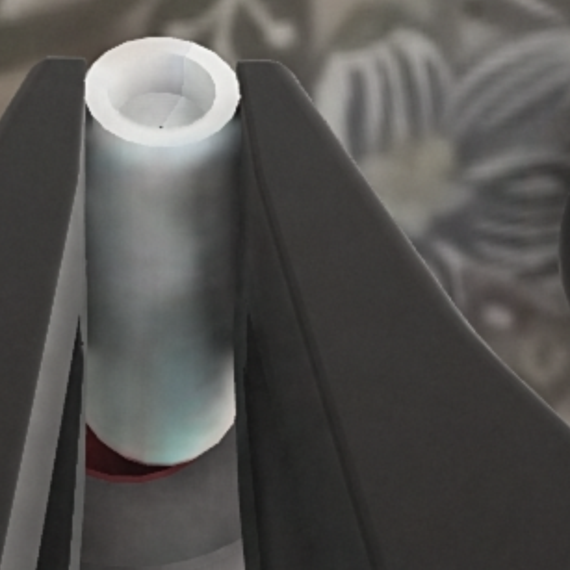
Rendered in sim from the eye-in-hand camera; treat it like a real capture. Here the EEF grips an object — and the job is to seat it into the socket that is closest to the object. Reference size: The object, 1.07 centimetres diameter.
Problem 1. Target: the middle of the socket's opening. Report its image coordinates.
[126, 407]
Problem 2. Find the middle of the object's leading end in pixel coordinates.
[157, 404]
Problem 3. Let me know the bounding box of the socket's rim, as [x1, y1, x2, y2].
[42, 344, 210, 476]
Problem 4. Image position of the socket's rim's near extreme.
[125, 477]
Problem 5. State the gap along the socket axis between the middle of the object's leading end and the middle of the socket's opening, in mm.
2 mm
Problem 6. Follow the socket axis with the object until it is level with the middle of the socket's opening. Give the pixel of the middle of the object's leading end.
[157, 431]
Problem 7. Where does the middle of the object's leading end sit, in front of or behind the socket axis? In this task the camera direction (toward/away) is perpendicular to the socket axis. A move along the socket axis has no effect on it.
In front
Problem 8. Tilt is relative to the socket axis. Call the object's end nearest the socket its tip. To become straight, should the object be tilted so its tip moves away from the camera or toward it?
It should be tilted so its tip moves toward the camera.
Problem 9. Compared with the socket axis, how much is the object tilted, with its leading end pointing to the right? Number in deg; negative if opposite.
0
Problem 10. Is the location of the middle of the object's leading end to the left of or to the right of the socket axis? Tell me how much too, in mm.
Right, 2 mm
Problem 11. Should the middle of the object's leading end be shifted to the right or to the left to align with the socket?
Left
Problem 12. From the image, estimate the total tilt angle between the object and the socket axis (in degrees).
7°
